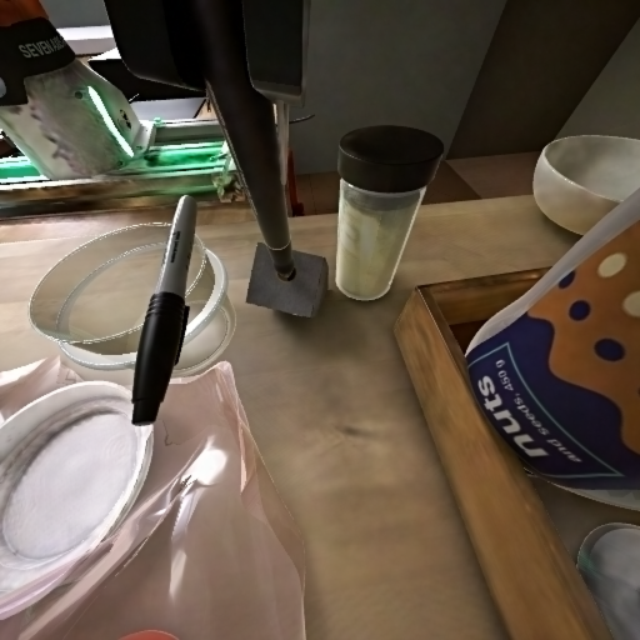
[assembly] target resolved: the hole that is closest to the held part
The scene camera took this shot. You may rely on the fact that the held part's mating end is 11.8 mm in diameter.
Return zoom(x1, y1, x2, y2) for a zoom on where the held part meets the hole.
zoom(210, 200, 340, 330)
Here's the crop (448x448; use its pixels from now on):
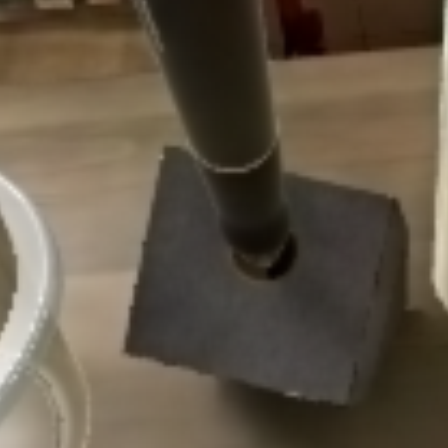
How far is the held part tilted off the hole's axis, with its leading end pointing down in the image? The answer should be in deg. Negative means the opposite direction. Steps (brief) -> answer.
Leading end at [265, 260]
50 mm back along its center line: [233, 136]
If it were straight, that would be at [168, 217]
The difference has a component of 83.1 px up in the image
At about 8.34 px/mm, that's 83.1 / 8.34 = 10.0 mm
Its rear end leans asin(10.0 / 50) = 12° that way, so its leading end points down in the image
Final answer: 12
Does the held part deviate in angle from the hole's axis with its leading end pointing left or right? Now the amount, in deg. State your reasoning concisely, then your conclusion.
Leading end at [265, 260]
50 mm back along its center line: [233, 136]
If it were straight, that would be at [168, 217]
The difference has a component of 62.3 px right
At about 7.94 px/mm, that's 62.3 / 7.94 = 7.8 mm
Its rear end leans asin(7.8 / 50) = 9° that way, so its leading end points left
Final answer: 9 degrees left
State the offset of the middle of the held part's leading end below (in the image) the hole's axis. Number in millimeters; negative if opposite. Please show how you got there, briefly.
Leading end at [265, 260], hole at [263, 248]
Gap along the axis ≈ 0.4 mm
Pushed straight in, it lands at [265, 261]
Its miss has a component of 13.2 px down in the image
Scale that way ≈ 5.4 px/mm
Offset = 13.2 / 5.4 = 2.4 mm
Final answer: 2.4
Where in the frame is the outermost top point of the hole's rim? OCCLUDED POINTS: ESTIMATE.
[263, 214]
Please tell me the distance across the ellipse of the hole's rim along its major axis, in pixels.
67
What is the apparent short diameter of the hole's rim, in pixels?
65
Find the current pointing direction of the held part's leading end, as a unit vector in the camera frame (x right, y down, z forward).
[-0.07, 0.11, 0.99]
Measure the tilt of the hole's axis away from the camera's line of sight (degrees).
15
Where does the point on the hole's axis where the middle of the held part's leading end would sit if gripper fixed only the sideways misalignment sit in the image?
[263, 247]
